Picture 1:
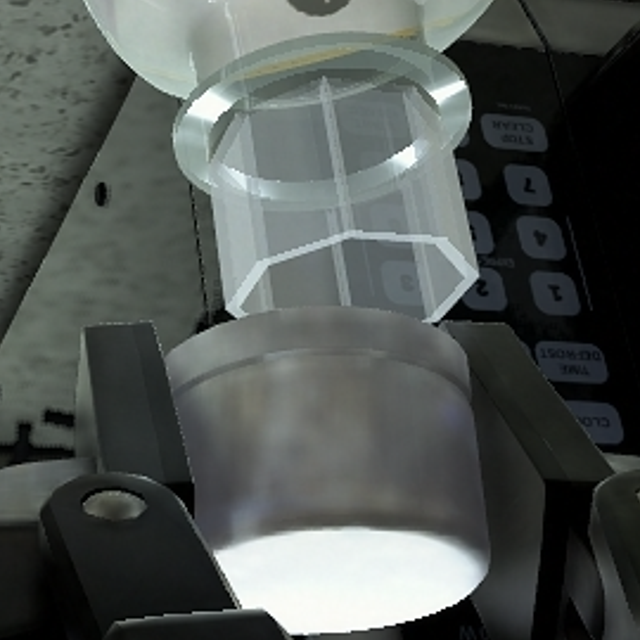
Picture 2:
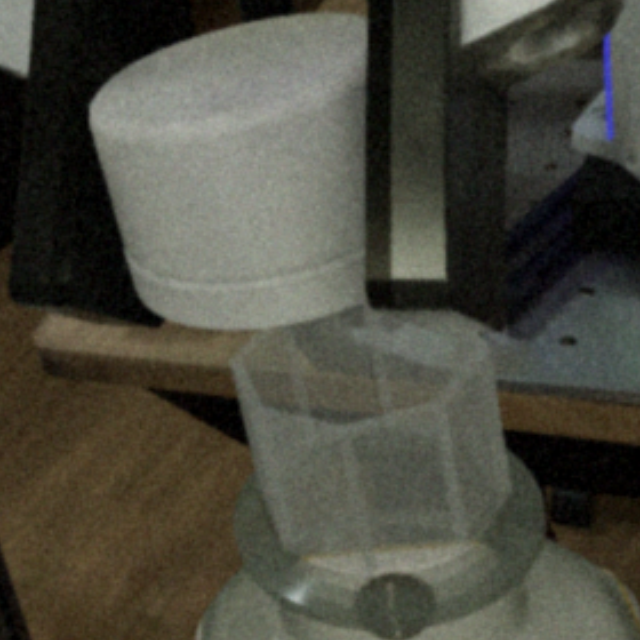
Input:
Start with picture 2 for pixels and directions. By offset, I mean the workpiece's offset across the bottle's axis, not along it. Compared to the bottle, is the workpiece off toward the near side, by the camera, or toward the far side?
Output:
Toward the far side, 4.8 mm.
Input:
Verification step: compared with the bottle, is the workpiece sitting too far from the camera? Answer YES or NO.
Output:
YES
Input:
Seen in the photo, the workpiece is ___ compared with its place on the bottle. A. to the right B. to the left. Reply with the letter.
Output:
B
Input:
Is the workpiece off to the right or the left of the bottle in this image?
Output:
The left
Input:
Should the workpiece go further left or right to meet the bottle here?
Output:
right
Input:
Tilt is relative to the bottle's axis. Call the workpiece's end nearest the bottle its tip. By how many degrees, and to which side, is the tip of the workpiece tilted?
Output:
3° to the right
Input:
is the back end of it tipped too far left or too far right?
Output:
left
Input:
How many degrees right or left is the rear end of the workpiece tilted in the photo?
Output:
3° left.
